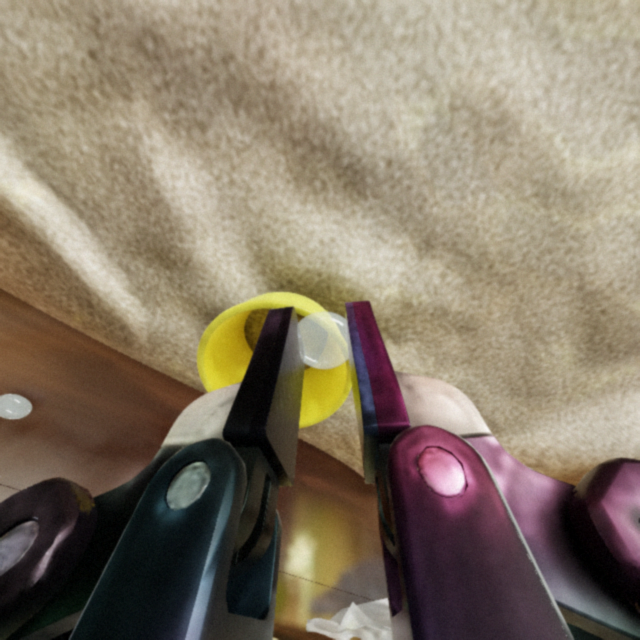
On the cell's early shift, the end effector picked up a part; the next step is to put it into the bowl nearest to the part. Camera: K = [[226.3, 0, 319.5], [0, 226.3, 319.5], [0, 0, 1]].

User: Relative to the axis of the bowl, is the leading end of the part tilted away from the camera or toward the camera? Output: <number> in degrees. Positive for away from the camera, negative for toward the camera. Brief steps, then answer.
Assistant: Leading end at [323, 335]
10 mm back along its center line: [323, 353]
If it were straight, that would be at [323, 353]
The difference has a component of 0.3 px away from the camera
At about 3.08 px/mm, that's 0.3 / 3.08 = 0.1 mm
Its rear end leans asin(0.1 / 10) = 1° that way, so its leading end points toward the camera
So: -1
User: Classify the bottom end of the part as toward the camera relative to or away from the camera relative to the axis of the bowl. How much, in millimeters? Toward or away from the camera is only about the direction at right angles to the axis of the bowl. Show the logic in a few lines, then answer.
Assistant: Leading end at [323, 335], bowl at [274, 375]
Gap along the axis ≈ 5.2 mm
Pushed straight in, it lands at [323, 328]
Its miss has a component of 56.1 px toward the camera
Scale that way ≈ 2.35 px/mm
Offset = 56.1 / 2.35 = 23.9 mm
So: toward, 23.9 mm
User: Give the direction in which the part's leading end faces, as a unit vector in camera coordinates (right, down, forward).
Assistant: [0.02, -0.43, 0.90]
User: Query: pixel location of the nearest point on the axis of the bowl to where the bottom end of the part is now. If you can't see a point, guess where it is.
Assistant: [271, 384]
